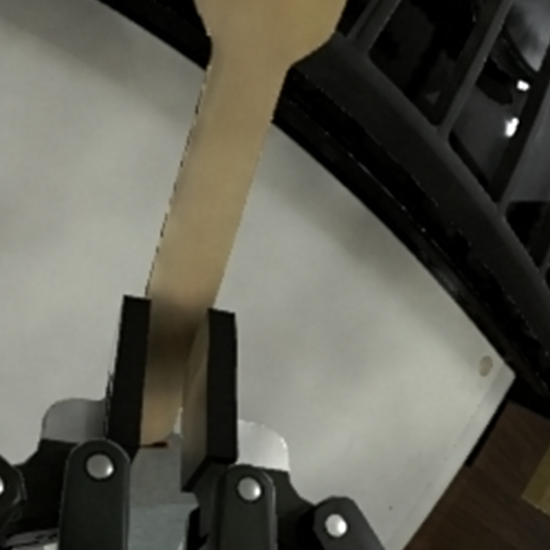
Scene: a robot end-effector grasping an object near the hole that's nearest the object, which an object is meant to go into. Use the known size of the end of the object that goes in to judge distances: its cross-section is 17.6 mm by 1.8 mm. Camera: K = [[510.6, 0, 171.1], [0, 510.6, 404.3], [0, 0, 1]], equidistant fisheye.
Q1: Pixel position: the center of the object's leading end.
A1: (139, 442)
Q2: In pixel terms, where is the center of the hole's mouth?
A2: (139, 444)
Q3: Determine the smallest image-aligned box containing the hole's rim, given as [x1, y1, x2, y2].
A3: [108, 441, 169, 448]
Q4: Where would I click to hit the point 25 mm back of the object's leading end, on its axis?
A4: (156, 383)
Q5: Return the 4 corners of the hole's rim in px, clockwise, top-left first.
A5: (108, 441), (167, 441), (169, 448), (110, 448)
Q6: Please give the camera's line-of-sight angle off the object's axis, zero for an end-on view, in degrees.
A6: 42
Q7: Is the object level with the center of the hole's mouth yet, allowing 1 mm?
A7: yes
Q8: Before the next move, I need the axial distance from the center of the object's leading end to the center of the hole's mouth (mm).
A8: 0.7
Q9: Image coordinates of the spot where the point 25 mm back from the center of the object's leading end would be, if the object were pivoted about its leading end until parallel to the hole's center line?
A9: (158, 382)
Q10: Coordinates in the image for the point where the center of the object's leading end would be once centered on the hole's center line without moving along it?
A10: (139, 443)
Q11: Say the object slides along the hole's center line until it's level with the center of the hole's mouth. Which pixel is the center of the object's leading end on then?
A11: (139, 444)
